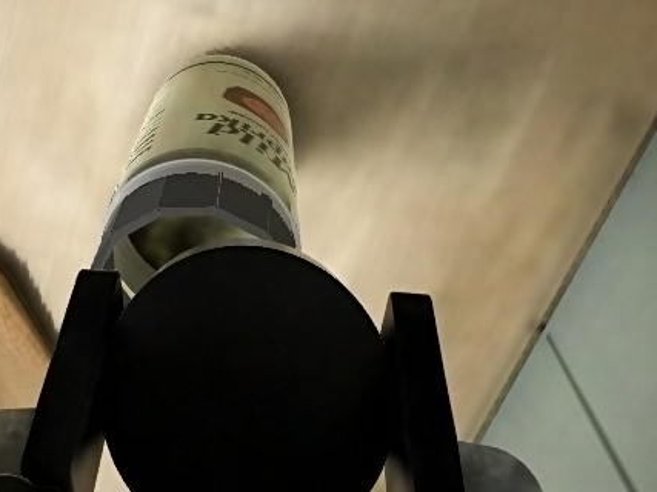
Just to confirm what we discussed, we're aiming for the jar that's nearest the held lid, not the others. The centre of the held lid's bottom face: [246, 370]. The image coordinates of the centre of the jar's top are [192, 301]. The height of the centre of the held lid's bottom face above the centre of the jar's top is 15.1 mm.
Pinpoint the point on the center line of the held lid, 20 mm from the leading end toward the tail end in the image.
[247, 396]

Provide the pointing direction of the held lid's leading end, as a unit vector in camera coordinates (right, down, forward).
[0.00, 0.11, 0.99]

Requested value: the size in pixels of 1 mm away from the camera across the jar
4.2

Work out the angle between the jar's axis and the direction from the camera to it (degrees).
34.0 degrees

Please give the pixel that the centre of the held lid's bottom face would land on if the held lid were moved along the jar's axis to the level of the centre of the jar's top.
[248, 323]

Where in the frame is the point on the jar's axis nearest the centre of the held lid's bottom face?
[184, 347]

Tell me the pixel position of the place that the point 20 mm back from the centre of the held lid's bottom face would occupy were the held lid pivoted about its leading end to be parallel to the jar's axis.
[243, 450]

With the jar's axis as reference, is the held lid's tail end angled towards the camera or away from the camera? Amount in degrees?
towards, 26.9 degrees

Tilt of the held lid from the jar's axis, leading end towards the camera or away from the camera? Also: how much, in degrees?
away, 26.9 degrees

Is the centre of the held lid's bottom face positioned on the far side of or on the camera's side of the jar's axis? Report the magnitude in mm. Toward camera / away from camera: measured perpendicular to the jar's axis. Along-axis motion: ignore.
far side, 4 mm
